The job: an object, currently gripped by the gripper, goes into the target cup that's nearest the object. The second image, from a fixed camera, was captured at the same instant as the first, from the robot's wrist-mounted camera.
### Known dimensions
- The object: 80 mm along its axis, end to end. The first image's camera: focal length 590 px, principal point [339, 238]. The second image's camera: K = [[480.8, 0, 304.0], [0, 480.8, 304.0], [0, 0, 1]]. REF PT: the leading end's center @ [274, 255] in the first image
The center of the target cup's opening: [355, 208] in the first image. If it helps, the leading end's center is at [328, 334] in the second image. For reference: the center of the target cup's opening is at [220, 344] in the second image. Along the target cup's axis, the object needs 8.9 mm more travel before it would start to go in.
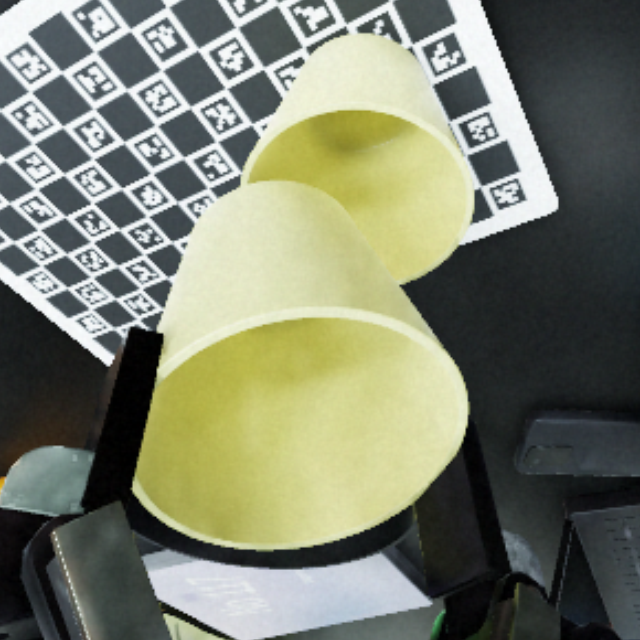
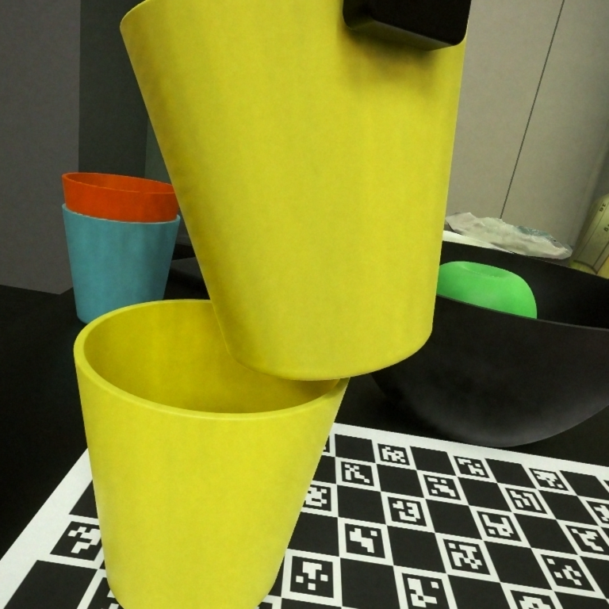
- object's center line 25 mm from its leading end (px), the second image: [319, 249]

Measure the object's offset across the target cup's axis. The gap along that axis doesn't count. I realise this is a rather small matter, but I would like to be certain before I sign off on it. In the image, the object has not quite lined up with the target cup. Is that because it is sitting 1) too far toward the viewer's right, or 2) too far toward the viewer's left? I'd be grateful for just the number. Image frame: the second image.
1

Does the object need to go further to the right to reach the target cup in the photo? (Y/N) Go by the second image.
N

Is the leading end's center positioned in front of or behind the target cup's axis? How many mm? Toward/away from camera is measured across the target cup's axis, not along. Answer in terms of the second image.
2 mm in front
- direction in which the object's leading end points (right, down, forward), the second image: [0.11, 0.94, 0.33]
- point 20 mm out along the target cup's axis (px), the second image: [228, 279]
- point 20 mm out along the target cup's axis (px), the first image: [353, 248]

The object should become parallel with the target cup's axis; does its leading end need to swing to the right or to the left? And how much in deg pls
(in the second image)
16 deg left

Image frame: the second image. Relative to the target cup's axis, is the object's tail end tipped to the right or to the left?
left
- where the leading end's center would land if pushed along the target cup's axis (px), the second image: [322, 362]
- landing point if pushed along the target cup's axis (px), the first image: [278, 238]
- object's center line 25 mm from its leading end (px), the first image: [281, 299]

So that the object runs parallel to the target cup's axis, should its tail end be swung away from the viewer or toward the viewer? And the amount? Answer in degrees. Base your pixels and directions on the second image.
1 deg away

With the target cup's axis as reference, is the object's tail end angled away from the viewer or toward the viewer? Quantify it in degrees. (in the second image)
1 deg toward
